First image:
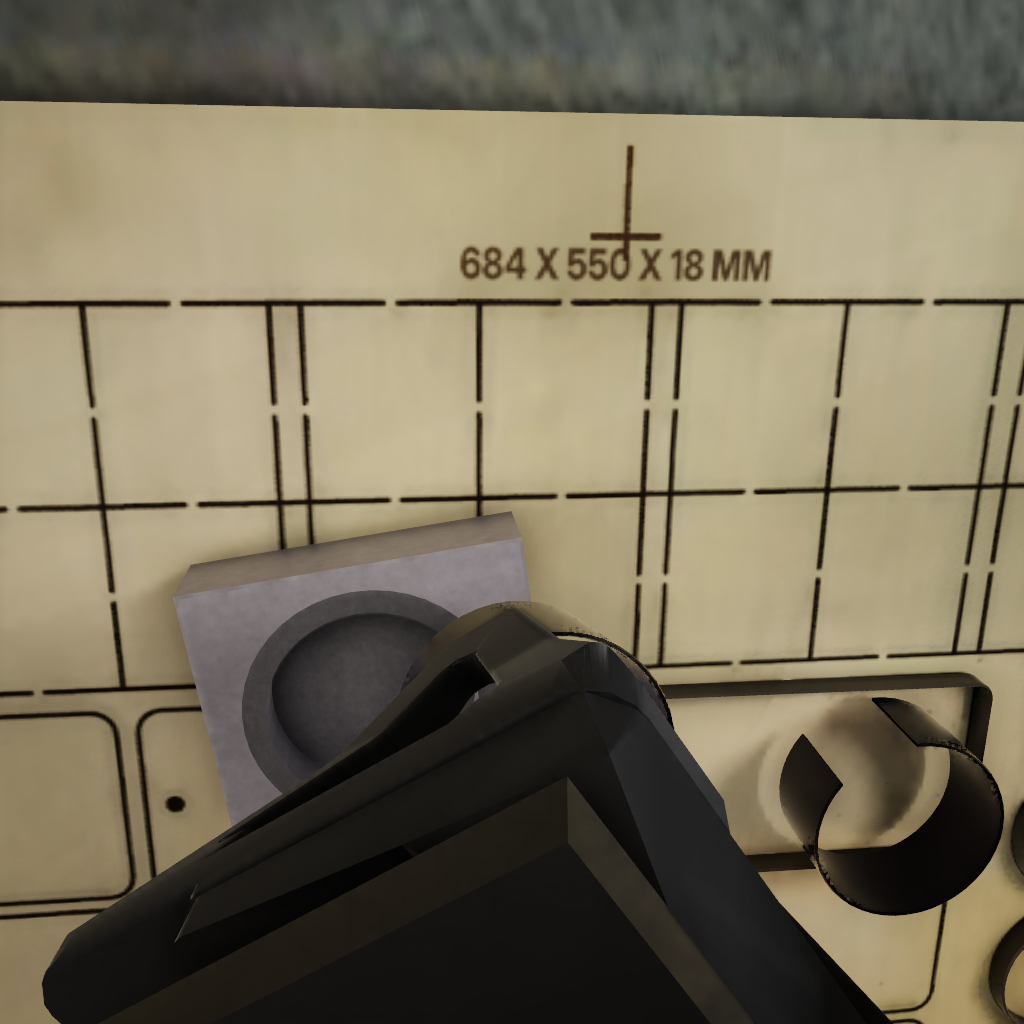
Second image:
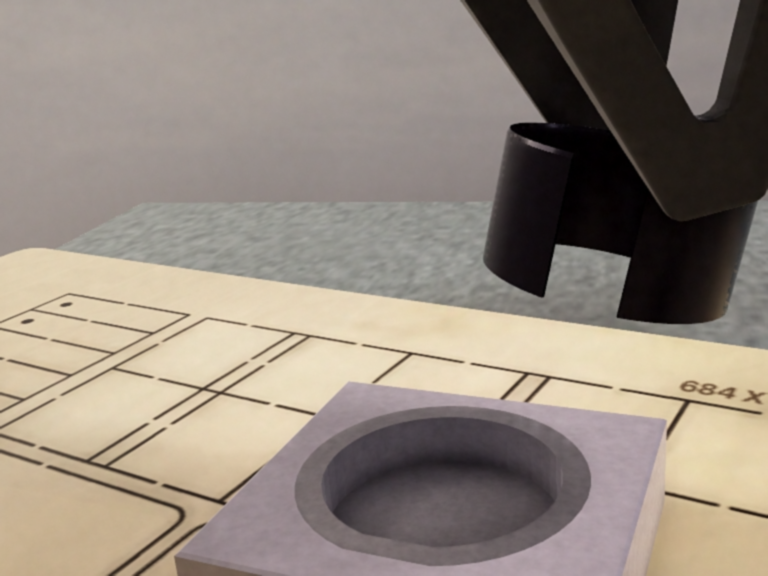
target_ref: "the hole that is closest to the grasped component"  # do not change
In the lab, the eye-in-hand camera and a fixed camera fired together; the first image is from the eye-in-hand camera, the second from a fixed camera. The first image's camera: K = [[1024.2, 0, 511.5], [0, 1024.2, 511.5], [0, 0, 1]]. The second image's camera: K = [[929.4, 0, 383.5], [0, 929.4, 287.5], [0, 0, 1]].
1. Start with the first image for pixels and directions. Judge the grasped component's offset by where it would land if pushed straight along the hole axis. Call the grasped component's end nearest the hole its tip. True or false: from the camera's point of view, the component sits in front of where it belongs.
True
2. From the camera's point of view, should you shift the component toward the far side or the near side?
The far side
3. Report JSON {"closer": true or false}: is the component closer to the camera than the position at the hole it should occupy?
{"closer": true}
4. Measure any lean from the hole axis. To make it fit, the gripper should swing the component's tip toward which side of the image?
Right
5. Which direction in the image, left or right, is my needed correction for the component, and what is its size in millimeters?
Left, 27 mm
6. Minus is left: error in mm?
27 mm
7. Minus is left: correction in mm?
-27 mm
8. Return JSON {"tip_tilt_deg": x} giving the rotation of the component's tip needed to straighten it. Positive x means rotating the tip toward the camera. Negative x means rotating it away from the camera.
{"tip_tilt_deg": 7.7}
